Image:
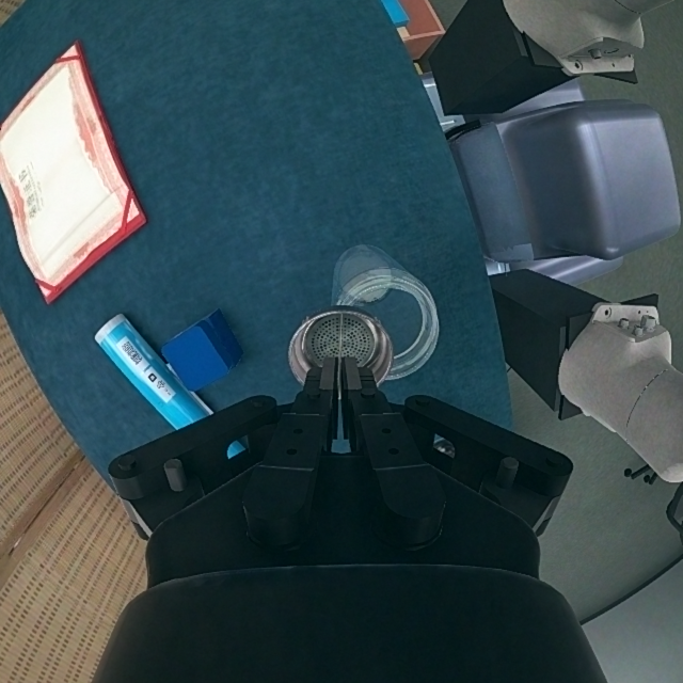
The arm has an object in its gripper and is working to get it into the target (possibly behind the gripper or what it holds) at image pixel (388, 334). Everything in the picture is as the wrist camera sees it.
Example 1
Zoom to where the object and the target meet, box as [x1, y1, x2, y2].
[190, 180, 510, 500]
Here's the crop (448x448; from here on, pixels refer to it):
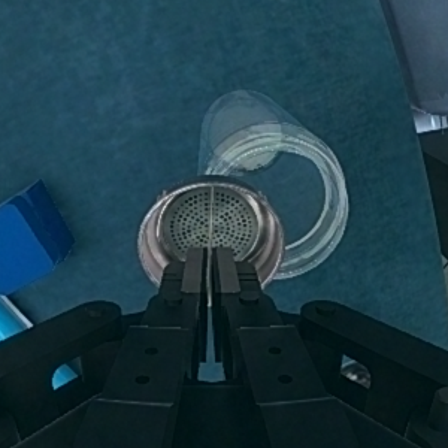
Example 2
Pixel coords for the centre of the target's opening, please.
(278, 215)
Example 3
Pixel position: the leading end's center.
(211, 228)
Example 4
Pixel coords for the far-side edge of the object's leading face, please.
(224, 274)
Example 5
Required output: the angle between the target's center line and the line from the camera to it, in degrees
22
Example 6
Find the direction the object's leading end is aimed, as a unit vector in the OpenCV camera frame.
[-0.02, -0.50, 0.87]
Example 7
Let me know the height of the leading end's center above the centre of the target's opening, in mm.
12.2
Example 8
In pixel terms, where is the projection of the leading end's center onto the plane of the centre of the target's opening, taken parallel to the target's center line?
(210, 217)
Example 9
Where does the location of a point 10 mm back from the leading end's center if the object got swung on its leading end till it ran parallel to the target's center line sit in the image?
(211, 239)
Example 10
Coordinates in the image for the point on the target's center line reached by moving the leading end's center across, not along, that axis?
(283, 226)
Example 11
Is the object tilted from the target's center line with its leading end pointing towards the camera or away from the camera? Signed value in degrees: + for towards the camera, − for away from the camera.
8
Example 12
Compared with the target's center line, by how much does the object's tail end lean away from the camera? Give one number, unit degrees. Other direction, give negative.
8
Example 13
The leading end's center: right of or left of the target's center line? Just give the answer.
left
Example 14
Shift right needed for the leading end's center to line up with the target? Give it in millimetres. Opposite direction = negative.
26.6
